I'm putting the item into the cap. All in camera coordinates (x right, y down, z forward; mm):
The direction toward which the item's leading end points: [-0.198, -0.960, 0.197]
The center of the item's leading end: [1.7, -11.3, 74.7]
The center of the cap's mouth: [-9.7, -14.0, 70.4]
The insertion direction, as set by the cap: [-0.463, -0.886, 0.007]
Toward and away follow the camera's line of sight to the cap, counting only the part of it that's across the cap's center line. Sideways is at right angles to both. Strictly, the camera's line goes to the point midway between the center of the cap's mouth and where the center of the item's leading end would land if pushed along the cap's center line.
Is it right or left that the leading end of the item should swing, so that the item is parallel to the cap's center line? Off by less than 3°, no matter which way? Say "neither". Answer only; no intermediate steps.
left
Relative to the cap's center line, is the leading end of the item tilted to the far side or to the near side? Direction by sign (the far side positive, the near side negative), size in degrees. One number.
12
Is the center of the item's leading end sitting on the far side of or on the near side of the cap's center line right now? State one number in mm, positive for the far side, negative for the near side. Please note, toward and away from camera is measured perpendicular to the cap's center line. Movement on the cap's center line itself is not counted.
5
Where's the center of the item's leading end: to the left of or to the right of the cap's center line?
right
